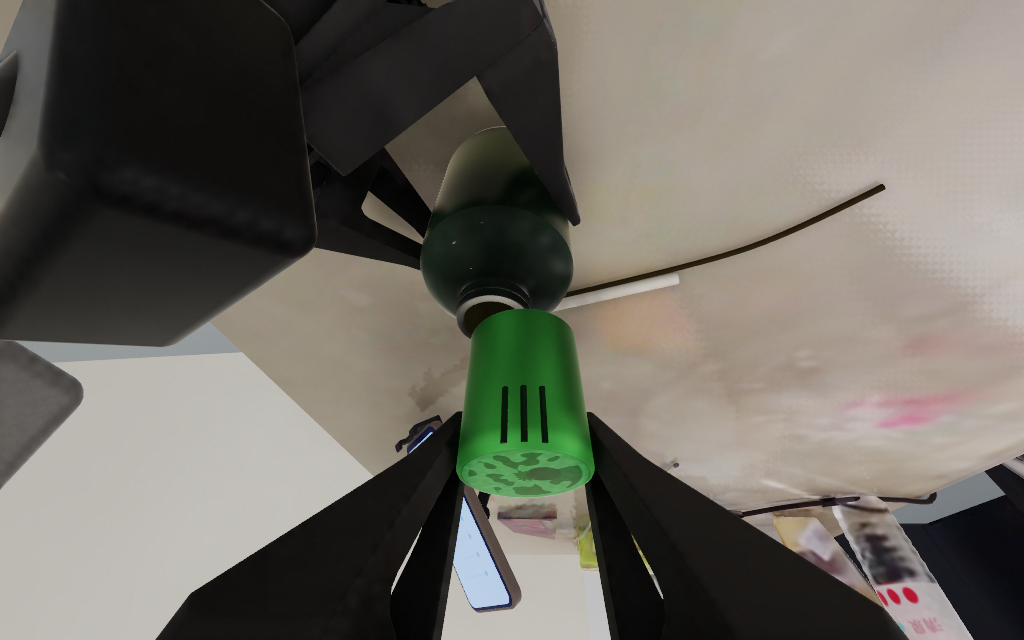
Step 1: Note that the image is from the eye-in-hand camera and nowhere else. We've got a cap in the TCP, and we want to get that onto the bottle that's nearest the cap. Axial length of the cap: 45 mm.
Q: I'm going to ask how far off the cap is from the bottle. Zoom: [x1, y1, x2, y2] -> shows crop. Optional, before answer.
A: [370, 210, 680, 520]
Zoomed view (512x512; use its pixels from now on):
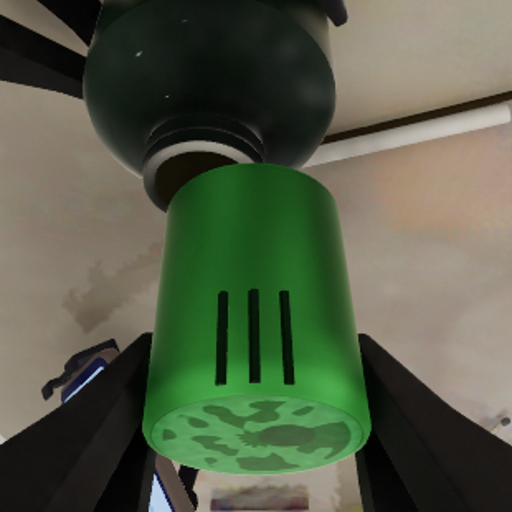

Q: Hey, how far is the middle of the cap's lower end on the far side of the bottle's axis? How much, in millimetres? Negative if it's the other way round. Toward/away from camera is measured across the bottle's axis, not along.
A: 6

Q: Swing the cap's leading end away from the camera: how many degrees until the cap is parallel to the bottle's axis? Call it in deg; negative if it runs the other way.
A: -0.7

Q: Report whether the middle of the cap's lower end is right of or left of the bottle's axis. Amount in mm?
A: right, 11 mm

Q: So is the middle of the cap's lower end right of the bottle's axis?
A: yes
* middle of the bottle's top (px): (202, 188)
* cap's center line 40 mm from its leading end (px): (255, 408)
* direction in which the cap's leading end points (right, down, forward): [0.01, -0.72, 0.69]
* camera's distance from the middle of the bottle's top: 12.4 cm
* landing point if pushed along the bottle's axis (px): (252, 209)
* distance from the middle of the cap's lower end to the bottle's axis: 13 mm
